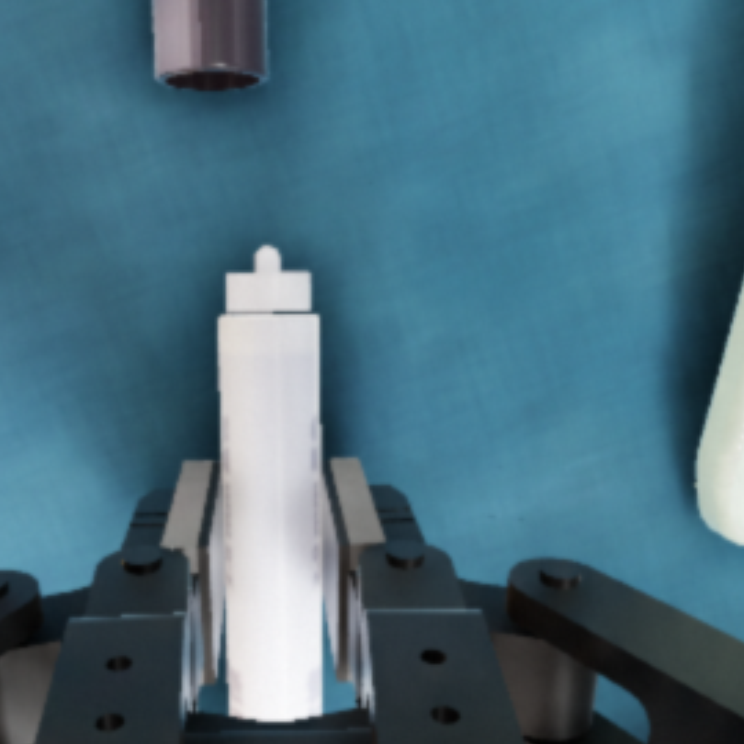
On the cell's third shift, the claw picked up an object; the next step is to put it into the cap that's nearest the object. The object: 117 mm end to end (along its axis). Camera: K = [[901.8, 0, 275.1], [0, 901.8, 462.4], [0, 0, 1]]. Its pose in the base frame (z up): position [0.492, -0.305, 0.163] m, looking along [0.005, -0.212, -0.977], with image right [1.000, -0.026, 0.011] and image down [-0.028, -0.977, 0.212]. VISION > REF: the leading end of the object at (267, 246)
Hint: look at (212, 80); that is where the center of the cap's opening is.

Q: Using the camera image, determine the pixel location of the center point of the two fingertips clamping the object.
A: (272, 527)
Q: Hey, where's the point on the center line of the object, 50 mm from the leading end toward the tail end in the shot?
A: (272, 541)
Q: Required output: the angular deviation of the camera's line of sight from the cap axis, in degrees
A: 79.3°
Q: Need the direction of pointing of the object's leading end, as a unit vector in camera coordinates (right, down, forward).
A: [-0.02, -0.98, -0.17]
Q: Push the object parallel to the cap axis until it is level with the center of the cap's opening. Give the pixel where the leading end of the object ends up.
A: (263, 77)
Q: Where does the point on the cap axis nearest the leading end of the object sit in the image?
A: (217, 247)
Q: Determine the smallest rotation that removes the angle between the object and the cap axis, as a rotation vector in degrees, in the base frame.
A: [2, 0, 0]
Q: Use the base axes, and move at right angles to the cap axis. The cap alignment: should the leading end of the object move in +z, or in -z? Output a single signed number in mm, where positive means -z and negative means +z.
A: 1.8
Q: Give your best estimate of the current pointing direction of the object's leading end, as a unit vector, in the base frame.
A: [0.01, 1.00, -0.04]
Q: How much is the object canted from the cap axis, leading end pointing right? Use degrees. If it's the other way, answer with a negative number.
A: 0.1
